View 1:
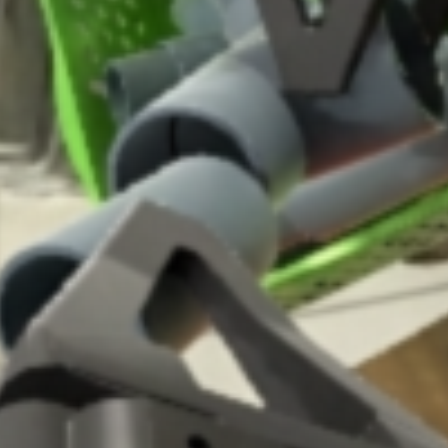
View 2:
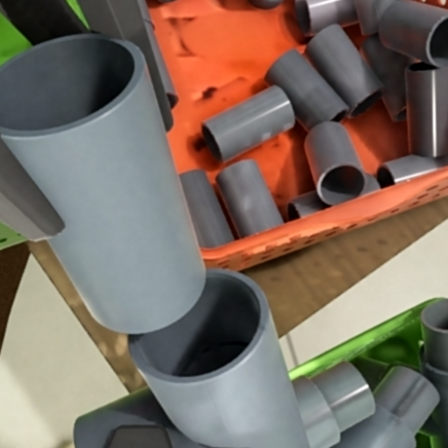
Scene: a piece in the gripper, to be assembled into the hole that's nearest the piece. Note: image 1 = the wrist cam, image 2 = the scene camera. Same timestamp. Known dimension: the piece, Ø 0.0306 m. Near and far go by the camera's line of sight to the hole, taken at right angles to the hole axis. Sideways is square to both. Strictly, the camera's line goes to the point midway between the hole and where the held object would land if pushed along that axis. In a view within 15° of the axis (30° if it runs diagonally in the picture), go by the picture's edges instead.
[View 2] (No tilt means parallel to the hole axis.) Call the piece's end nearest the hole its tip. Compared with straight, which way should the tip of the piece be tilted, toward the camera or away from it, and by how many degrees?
Toward the camera, 6°
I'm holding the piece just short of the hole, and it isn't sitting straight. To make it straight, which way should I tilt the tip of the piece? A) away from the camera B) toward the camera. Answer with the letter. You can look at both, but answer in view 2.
B
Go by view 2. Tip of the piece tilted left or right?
Left
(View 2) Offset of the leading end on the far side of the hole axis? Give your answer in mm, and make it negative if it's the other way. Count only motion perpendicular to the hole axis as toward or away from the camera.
8
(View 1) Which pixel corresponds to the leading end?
[210, 227]
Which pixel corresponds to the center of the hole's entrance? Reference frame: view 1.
[185, 187]
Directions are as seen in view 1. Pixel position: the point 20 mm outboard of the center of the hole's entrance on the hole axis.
[151, 221]
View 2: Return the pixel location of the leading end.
[145, 282]
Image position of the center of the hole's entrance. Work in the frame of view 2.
[196, 321]
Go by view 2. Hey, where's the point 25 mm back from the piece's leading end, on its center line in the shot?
[114, 211]
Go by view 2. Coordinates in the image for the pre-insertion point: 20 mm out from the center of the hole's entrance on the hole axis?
[172, 269]
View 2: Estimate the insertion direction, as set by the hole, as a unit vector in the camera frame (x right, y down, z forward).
[0.24, 0.64, 0.73]
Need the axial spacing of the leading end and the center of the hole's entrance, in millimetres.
13
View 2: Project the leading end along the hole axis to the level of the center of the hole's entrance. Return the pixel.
[162, 314]
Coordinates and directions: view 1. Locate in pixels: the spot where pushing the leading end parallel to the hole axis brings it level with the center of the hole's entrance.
[229, 205]
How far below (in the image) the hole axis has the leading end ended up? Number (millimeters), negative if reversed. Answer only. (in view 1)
3
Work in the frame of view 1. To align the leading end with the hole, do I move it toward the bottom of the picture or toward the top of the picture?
up
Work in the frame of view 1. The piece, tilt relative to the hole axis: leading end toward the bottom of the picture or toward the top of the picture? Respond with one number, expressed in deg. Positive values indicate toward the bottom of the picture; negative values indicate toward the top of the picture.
3
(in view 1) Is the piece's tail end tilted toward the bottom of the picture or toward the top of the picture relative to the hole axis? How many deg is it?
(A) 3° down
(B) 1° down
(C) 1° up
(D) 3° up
D
